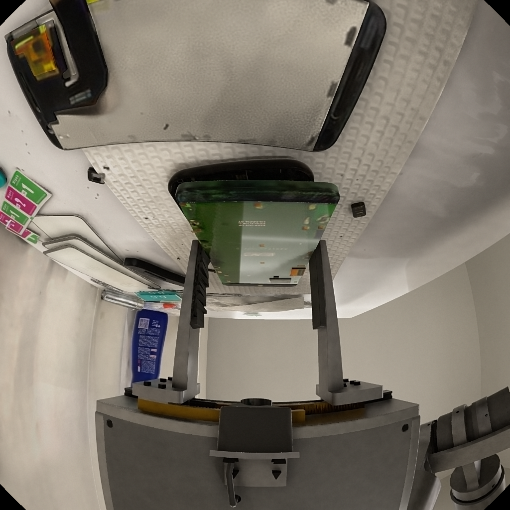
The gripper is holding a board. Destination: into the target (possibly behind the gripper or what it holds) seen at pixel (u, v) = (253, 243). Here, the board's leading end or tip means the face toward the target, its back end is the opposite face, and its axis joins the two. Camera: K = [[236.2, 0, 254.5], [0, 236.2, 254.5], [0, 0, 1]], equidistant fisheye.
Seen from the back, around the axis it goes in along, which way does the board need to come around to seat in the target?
Counterclockwise
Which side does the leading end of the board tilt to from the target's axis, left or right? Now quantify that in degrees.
right, 0.7°
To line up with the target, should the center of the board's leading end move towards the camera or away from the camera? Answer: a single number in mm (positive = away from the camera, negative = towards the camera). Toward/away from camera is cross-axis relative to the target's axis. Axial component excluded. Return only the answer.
11.8
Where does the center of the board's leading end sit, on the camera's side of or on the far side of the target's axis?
camera's side
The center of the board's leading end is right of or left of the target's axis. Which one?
right
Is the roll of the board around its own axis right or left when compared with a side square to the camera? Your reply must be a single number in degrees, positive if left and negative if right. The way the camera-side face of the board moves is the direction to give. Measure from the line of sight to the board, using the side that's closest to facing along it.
1.0
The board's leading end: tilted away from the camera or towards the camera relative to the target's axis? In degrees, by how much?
towards, 1.1°
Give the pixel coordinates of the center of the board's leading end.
(259, 252)
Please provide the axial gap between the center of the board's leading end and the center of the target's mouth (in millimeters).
12.1 mm
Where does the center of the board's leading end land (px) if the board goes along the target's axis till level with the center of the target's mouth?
(259, 234)
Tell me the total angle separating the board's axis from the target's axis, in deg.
1.3°
